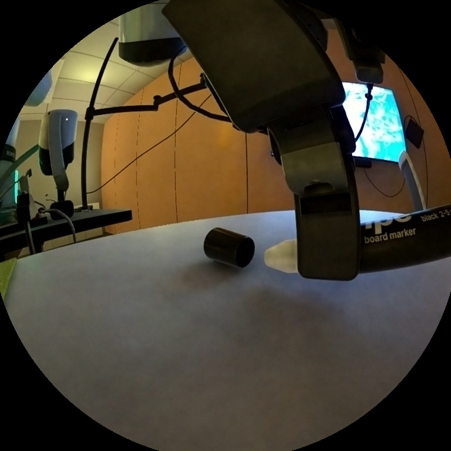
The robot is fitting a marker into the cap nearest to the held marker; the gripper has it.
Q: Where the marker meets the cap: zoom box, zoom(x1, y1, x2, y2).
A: zoom(220, 210, 320, 310)
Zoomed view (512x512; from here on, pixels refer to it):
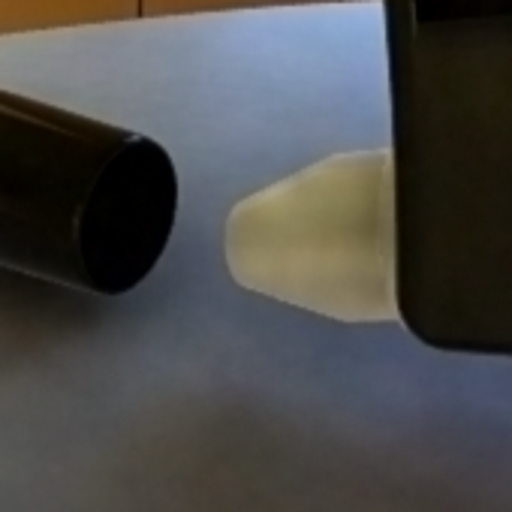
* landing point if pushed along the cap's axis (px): (142, 212)
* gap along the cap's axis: 12 mm
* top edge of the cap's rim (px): (152, 147)
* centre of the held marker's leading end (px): (247, 243)
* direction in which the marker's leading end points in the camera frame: [-0.70, 0.16, 0.69]
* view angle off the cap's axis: 55°
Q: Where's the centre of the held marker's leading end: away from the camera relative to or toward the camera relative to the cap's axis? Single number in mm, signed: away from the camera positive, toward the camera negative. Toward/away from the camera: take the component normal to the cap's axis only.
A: +2
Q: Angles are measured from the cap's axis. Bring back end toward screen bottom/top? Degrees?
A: Toward screen bottom, 16°
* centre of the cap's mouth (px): (130, 218)
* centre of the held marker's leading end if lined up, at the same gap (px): (236, 249)
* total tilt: 17°
